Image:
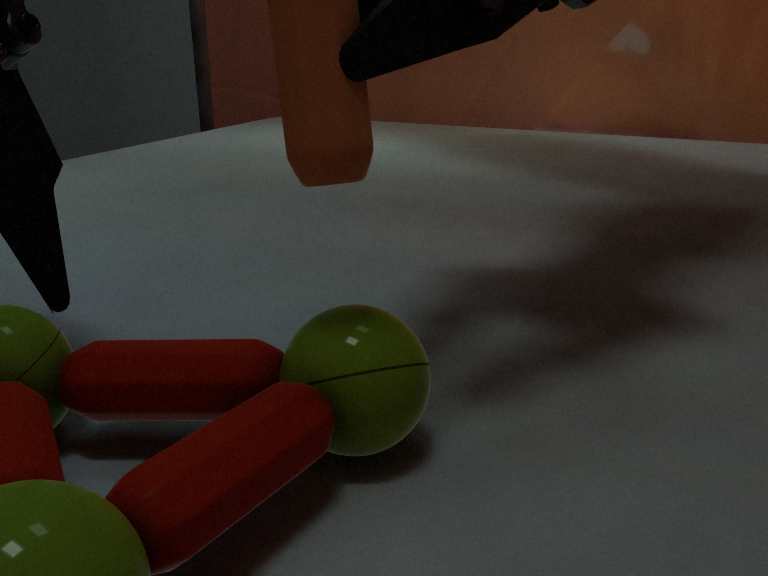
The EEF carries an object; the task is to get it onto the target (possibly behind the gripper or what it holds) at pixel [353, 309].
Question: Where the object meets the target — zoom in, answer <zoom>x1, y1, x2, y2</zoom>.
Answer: <zoom>160, 60, 450, 350</zoom>
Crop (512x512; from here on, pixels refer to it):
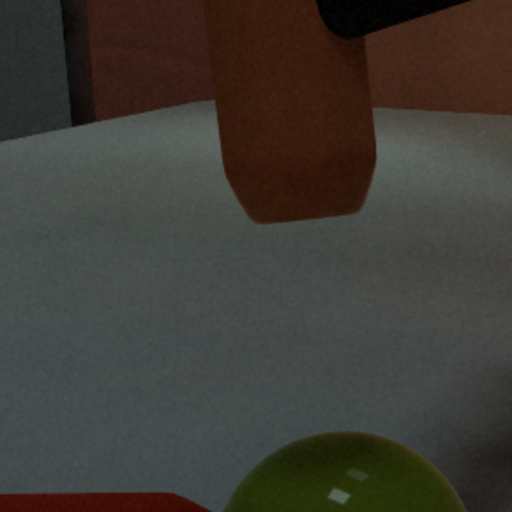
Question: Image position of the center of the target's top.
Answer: x=341, y=440
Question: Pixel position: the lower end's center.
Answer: x=333, y=441
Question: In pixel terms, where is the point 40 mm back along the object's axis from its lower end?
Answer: x=294, y=102
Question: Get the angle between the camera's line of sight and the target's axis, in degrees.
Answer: 68.8°
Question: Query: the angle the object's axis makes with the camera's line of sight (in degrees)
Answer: 80.5°
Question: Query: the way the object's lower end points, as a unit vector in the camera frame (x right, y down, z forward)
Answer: [0.11, 0.98, 0.14]
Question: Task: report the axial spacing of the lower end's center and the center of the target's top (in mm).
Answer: 3.1 mm
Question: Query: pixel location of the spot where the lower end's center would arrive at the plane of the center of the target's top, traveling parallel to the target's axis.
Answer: x=333, y=465
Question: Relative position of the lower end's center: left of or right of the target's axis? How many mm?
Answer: Left, 1.0 mm
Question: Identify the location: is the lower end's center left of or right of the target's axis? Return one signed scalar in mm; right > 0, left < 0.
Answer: -1.0
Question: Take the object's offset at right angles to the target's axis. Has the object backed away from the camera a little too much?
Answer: No
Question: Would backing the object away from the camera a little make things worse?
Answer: No
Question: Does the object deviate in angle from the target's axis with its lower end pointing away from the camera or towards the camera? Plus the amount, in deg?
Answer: Towards, 11.8°
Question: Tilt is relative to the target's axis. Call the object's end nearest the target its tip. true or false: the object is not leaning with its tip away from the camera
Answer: true
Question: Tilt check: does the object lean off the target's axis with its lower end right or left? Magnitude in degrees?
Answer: Right, 4.6°
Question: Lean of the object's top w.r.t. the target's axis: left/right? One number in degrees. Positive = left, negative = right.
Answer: +4.6
